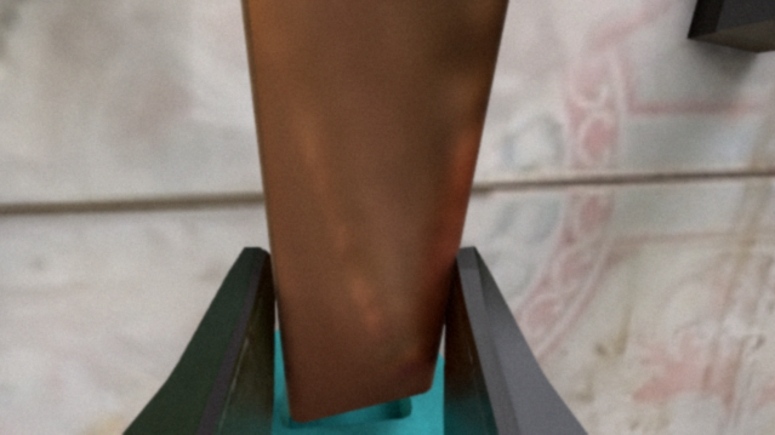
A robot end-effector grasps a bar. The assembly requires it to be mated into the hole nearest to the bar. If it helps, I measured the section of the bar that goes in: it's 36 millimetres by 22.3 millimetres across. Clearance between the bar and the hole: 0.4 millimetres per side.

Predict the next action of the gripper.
Turn the bar 10° clockwise, as seen from its rear end. Move the bar 3 mm left and 7 mm to the far side. Then push it straight in.
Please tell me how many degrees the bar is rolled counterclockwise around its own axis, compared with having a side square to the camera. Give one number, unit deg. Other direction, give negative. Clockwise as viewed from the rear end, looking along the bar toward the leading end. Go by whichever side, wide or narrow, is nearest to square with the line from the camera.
15
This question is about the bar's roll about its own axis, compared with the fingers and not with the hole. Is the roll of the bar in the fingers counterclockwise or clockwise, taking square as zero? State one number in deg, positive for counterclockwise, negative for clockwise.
15
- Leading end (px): (356, 368)
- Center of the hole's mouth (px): (346, 386)
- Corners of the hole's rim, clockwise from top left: (285, 358), (401, 350), (414, 417), (278, 430)
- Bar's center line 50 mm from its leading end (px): (362, 207)
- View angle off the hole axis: 34°
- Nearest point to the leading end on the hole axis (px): (346, 348)
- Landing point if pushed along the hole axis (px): (355, 406)
